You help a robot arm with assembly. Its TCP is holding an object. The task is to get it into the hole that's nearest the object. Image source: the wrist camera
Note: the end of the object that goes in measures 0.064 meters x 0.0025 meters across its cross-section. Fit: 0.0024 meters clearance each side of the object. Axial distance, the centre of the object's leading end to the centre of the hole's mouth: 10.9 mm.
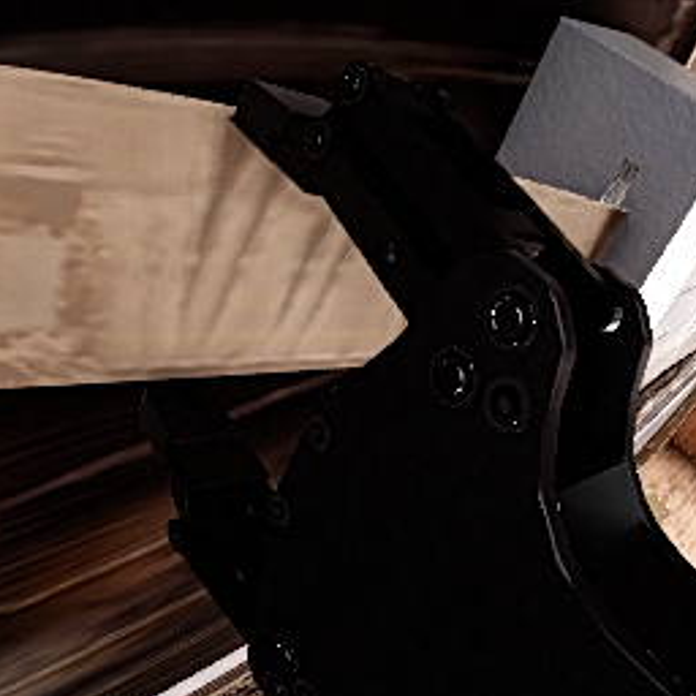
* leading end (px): (581, 283)
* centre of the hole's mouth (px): (590, 238)
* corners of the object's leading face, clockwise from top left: (625, 209), (630, 212), (540, 353), (536, 349)
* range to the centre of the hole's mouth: 25.2 cm
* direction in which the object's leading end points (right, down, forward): [0.61, -0.01, 0.79]
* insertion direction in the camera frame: [0.61, -0.24, 0.75]
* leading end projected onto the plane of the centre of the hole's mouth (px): (596, 278)
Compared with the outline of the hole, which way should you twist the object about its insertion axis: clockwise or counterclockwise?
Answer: Twist it clockwise.
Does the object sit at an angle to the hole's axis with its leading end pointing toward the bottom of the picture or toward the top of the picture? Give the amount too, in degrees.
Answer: down, 13 degrees
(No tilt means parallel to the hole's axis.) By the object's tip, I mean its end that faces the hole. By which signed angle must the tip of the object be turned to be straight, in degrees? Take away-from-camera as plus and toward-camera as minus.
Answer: -4°
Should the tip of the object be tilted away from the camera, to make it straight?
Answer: No
